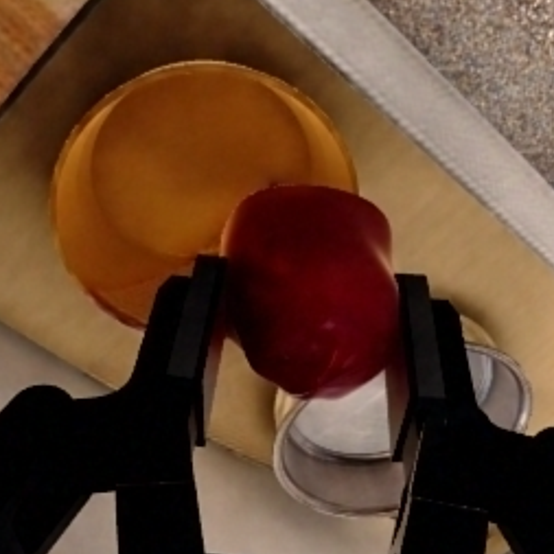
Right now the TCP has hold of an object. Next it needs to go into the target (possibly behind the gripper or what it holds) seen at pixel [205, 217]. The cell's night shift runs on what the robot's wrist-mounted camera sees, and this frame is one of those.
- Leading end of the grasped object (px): (304, 248)
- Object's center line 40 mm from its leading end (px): (324, 375)
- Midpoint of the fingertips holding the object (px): (307, 312)
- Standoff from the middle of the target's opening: 18 mm
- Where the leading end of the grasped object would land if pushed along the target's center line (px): (291, 214)
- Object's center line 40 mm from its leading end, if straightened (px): (343, 348)
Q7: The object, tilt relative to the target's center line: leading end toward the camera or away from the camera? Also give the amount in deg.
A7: Toward, 9 deg
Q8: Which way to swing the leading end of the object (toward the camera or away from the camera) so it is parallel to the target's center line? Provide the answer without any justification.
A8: Away
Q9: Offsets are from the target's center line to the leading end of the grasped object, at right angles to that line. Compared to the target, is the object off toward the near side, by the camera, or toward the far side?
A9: Toward the far side, 5 mm.
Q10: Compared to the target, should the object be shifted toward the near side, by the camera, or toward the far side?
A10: Toward the near side, 5 mm.
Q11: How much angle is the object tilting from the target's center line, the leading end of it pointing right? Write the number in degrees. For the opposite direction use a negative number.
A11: 7
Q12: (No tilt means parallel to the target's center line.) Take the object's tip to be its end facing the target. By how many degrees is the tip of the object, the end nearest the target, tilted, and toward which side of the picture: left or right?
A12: 7° to the right
